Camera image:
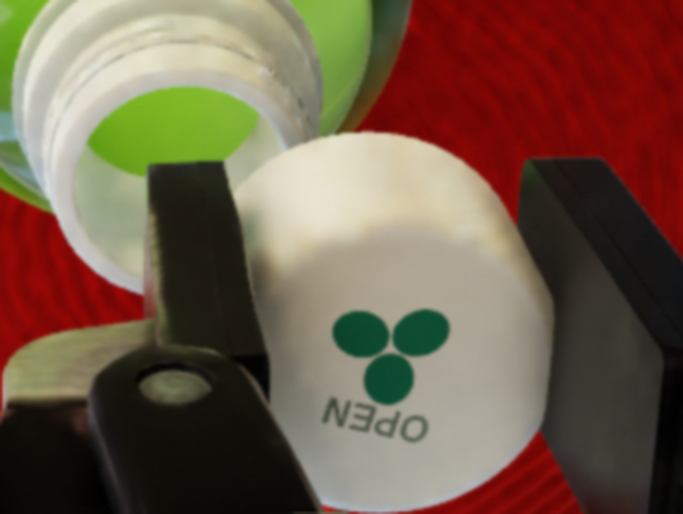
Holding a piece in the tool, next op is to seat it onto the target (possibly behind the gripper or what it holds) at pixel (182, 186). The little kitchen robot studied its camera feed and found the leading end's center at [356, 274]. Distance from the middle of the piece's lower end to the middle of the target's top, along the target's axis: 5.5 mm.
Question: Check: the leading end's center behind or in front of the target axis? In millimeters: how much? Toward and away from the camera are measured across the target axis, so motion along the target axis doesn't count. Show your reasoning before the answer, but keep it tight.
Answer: Leading end at [356, 274], target at [182, 186]
Gap along the axis ≈ 5.5 mm
Pushed straight on, it lands at [346, 245]
Its miss has a component of 96.6 px away from the viewer
Scale that way ≈ 9.26 px/mm
Offset = 96.6 / 9.26 = 10.4 mm
=> 10.4 mm behind
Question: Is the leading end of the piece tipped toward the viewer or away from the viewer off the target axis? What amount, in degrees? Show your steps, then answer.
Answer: Leading end at [356, 274]
10 mm back along its center line: [375, 327]
If it were straight, that would be at [375, 331]
The difference has a component of 3.8 px toward the viewer
At about 9.72 px/mm, that's 3.8 / 9.72 = 0.4 mm
Its tail end leans asin(0.4 / 10) = 2° that way, so its leading end points away from the viewer
=> 2 degrees away
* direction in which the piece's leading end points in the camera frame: [0.01, -0.33, 0.95]
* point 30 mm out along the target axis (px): [213, 358]
